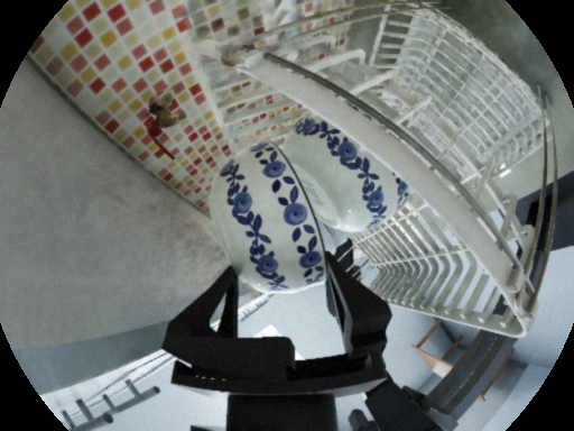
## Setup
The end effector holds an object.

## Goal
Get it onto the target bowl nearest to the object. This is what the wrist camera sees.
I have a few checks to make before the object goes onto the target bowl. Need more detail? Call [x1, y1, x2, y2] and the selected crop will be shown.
[210, 90, 410, 290]
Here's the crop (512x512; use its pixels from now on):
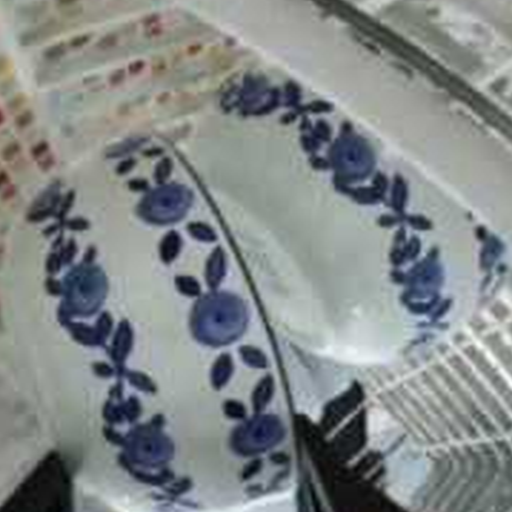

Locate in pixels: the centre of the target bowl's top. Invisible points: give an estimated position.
[256, 272]

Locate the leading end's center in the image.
[205, 316]

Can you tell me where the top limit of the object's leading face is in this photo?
[133, 146]

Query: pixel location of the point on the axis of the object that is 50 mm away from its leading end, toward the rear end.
[86, 364]

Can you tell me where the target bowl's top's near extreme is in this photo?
[286, 247]

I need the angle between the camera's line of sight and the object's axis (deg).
78.5 deg

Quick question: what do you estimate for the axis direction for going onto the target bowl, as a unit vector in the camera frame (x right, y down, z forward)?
[0.77, -0.63, 0.14]

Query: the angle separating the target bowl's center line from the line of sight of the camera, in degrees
73.7 deg

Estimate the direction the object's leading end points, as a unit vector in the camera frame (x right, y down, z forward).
[0.91, -0.37, 0.18]

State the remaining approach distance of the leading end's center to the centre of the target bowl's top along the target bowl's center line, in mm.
28.1 mm

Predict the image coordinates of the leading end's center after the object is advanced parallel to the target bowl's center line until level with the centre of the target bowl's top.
[257, 272]

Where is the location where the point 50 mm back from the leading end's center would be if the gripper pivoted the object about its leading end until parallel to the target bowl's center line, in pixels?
[106, 397]

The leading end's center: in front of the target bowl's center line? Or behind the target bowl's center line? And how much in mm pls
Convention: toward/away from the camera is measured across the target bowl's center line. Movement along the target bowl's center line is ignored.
Hard to tell from this view: somewhere between 5.0 mm in front and 12.0 mm behind. I'd look again from closer, or from another side.

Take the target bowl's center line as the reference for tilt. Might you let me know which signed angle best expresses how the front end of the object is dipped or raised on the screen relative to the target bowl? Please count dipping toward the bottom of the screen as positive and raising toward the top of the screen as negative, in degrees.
+16.9°

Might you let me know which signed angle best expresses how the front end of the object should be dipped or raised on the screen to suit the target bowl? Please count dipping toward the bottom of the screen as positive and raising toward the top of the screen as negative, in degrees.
-16.9°

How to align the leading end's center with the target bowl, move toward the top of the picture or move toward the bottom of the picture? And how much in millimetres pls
Up, 0.6 mm

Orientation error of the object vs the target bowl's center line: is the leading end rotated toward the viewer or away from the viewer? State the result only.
Away
